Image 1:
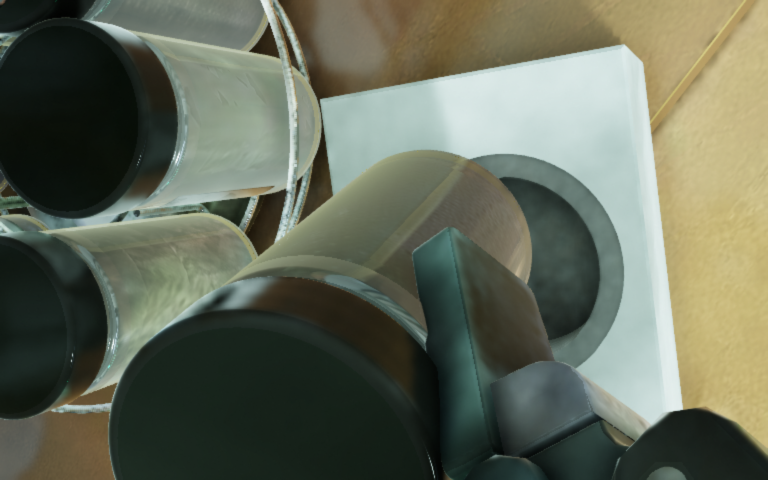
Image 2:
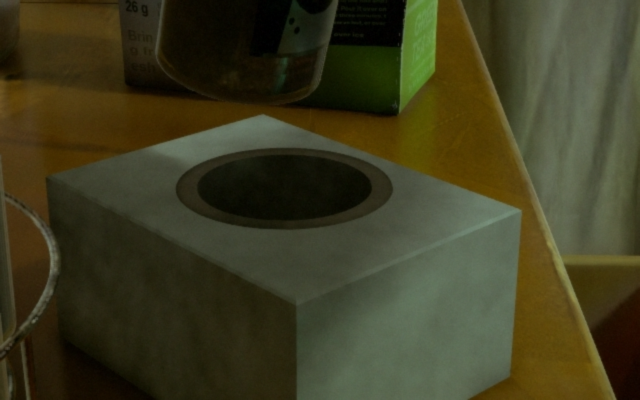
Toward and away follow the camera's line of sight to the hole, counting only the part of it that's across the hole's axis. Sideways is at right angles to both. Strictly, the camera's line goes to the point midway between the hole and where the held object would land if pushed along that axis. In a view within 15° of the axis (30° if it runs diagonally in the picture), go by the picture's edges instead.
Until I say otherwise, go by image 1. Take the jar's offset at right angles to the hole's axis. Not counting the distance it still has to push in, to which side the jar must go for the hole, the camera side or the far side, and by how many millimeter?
To the camera side, 3.3 mm.
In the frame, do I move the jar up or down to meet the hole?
down
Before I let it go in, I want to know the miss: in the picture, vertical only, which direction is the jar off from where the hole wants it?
Up
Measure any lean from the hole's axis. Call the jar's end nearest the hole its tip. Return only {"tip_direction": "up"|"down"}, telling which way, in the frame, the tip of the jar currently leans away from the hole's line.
{"tip_direction": "up"}
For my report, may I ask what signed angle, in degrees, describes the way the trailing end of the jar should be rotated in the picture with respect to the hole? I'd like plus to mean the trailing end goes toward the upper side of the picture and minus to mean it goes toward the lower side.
+13°
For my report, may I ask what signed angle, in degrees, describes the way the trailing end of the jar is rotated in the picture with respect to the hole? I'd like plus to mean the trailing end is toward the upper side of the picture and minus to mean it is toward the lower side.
-13°
